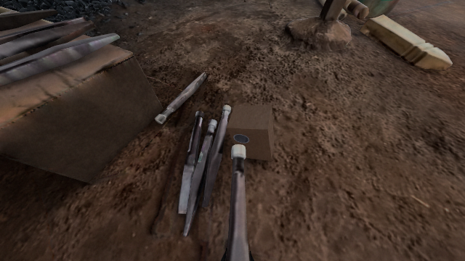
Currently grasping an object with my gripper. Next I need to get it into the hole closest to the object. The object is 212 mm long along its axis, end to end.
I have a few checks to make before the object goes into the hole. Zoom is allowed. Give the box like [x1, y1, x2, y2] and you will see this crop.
[180, 90, 280, 190]
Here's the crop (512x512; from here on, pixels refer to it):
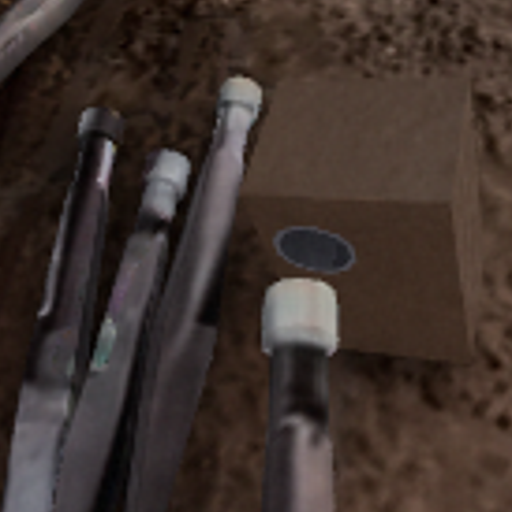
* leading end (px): (300, 294)
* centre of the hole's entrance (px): (314, 250)
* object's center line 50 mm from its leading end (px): (297, 471)
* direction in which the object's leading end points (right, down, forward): [0.04, -0.76, 0.65]
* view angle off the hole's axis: 59°
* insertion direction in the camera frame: [0.26, -0.79, 0.55]
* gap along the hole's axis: 22.4 mm
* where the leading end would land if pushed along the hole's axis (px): (318, 229)
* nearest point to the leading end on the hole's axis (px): (297, 313)
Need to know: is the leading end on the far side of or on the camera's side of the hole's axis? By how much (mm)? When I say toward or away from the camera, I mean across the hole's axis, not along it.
Unclear from this view: somewhere between 16.0 mm to the camera's side and 6.0 mm to the camera's side. I'd look again from closer, or from another side.
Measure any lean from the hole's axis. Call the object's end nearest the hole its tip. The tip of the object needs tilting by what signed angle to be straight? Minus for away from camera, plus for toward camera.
+7°
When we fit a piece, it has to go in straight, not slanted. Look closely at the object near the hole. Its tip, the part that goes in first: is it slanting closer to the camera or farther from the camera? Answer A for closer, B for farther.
B
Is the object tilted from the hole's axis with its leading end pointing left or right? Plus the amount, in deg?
left, 12°
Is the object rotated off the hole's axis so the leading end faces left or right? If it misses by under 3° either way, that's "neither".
left
